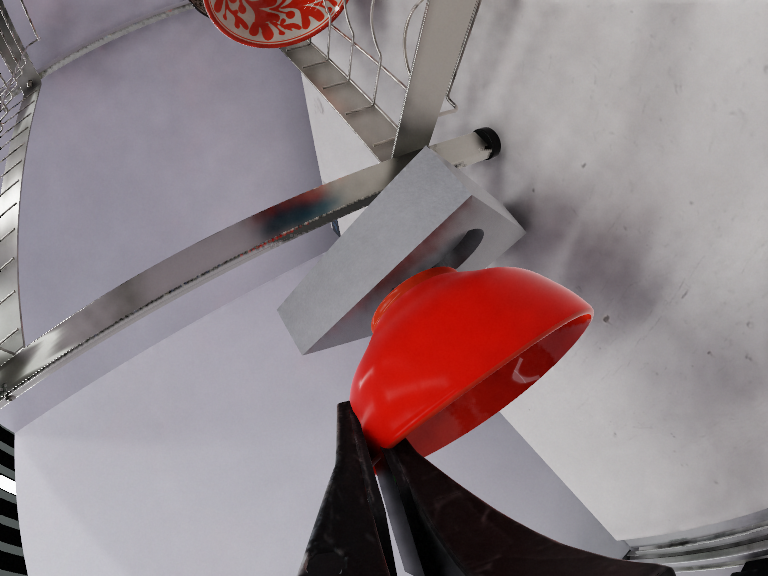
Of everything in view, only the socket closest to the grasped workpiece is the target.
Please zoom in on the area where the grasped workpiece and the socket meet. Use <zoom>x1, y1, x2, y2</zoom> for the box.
<zoom>180, 130, 520, 470</zoom>
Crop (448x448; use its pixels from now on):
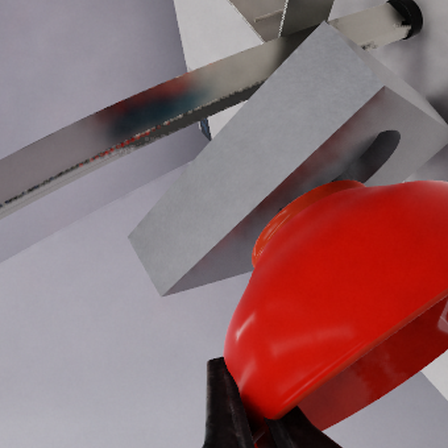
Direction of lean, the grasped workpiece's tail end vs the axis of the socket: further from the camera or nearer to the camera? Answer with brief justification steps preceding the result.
If it were straight, the grasped workpiece would be seen about 79° from end-on
It's seen about 63° from end-on
Its tail end leans 79 - 63 = 16° nearer to the camera, so its leading end points further from the camera
Answer: nearer
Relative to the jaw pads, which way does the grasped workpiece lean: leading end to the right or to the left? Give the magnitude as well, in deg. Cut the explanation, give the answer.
left, 16°
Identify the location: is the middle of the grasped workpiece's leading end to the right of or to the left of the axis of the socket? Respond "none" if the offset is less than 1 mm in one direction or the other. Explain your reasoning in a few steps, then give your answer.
Leading end at [311, 229], socket at [338, 182]
Gap along the axis ≈ 11.8 mm
Pushed straight in, it lands at [293, 203]
Its miss has a component of 49.1 px to the left
Scale that way ≈ 2.63 px/mm
Offset = 49.1 / 2.63 = 18.7 mm
Answer: left
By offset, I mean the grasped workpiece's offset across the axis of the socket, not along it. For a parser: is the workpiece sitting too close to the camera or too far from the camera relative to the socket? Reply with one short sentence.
It is too close to the camera.
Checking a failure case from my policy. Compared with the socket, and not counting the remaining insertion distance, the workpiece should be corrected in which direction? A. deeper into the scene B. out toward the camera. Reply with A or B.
A
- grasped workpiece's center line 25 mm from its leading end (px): [350, 283]
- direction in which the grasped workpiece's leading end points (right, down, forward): [-0.48, -0.70, 0.53]
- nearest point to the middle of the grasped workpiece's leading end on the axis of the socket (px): [356, 206]
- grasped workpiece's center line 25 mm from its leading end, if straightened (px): [351, 286]
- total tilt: 16°
